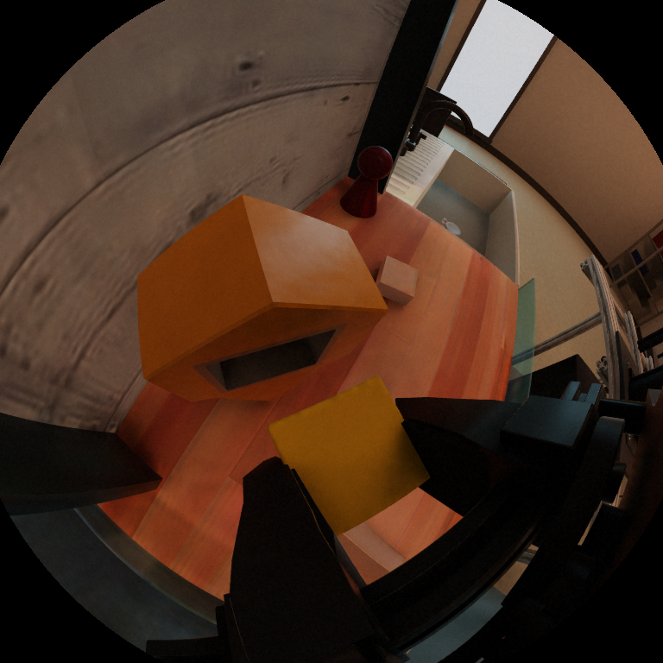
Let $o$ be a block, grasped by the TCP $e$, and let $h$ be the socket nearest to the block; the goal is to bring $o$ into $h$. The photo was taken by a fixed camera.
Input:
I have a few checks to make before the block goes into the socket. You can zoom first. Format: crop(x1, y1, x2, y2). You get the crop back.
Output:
crop(150, 280, 470, 600)
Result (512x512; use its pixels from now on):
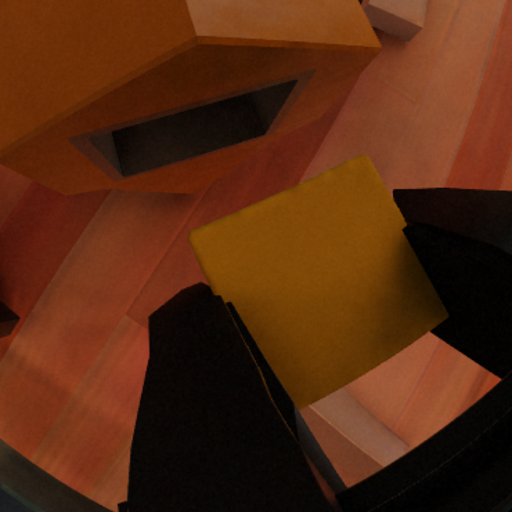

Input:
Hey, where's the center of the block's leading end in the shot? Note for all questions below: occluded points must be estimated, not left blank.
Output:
(269, 210)

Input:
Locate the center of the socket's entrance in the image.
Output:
(195, 136)

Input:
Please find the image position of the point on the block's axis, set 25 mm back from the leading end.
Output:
(336, 335)

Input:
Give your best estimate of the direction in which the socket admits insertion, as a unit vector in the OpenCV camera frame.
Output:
[-0.36, -0.89, 0.29]

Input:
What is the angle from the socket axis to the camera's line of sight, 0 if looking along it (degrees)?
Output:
75.6 degrees

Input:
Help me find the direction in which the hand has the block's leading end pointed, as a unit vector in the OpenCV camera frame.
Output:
[-0.45, -0.81, 0.37]

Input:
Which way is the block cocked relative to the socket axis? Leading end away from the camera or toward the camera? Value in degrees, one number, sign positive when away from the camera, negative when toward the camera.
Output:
+6.2

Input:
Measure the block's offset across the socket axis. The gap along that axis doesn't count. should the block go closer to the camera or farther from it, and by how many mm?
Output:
farther from the camera, 3.0 mm

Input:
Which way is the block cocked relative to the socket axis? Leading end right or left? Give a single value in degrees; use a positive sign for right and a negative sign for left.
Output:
-5.3
